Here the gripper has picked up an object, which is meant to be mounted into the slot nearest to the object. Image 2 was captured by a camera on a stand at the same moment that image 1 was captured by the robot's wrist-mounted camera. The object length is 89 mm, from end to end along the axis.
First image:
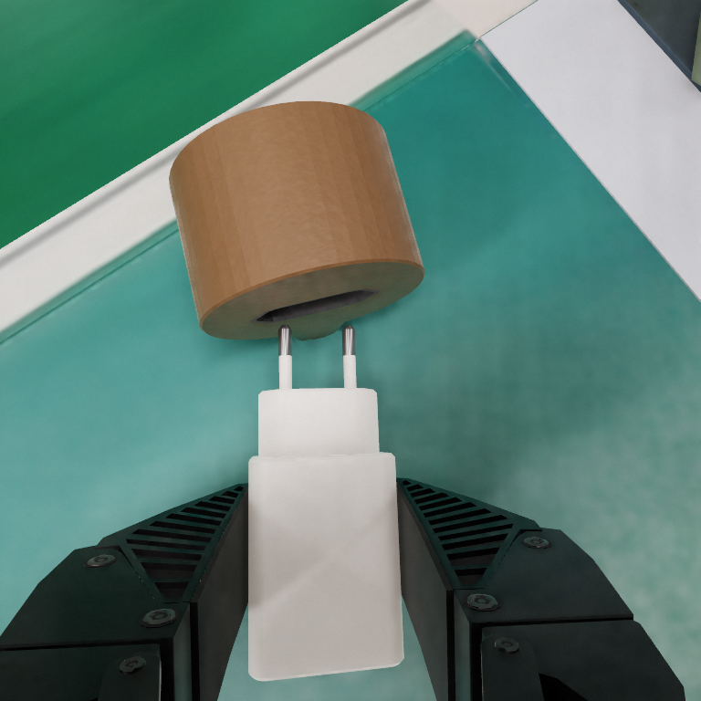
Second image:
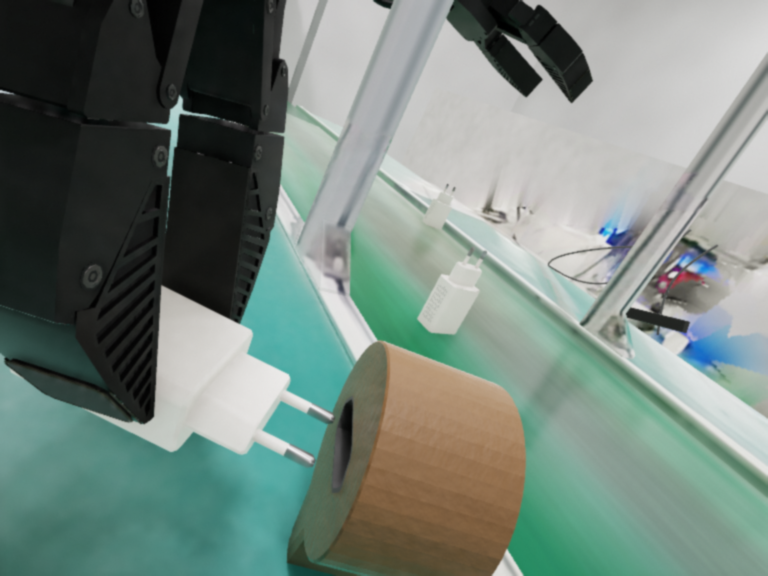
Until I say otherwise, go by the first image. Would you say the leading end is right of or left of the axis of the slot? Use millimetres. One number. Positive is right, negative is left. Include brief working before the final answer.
Leading end at x=317, y=325, slot at x=315, y=306
Gap along the axis ≈ 4.9 mm
Pushed straight in, it lands at x=313, y=309
Its miss has a component of 3.0 px left
Scale that way ≈ 3.44 px/mm
Offset = 3.0 / 3.44 = 0.9 mm
So: -0.9

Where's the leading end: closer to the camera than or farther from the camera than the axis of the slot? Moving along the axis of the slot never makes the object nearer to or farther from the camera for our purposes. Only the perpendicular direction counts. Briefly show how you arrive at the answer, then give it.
The first image: leading end at x=317, y=325, slot at x=315, y=306
The second image: leading end at x=324, y=440, slot at x=343, y=440
Let g be the gap along the axis, d the offset away from the first image's camera, and s the offset to the right in the first image
s ≈ -0.9 mm
In the first image it looks 5.5 mm out along the axis: 0.97 g + 0.25 d = 5.5
In the second image it looks 1.8 mm across the axis (down is positive): 0.79 d + 0.61 s = 1.8
Solving: g = 4.9 mm, d = 3.0 mm
So: farther

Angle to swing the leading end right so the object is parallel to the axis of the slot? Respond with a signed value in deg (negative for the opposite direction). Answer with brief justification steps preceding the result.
Leading end at x=317, y=325
50 mm back along its center line: x=320, y=502
If it were straight, that would be at x=359, y=496
The difference has a component of 39.2 px left
At about 3.62 px/mm, that's 39.2 / 3.62 = 10.8 mm
Its back end leans asin(10.8 / 50) = 12° that way, so its leading end points right
So: -12
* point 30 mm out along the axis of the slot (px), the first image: x=340, y=407
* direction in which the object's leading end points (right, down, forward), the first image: [-0.03, -0.99, 0.17]
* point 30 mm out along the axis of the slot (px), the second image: x=248, y=409
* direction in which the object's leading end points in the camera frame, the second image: [0.90, 0.44, 0.00]
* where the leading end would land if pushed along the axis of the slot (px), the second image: x=339, y=445

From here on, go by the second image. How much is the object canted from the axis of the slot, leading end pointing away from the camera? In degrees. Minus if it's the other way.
-10

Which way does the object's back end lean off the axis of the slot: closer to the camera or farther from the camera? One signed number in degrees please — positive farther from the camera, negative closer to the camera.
10
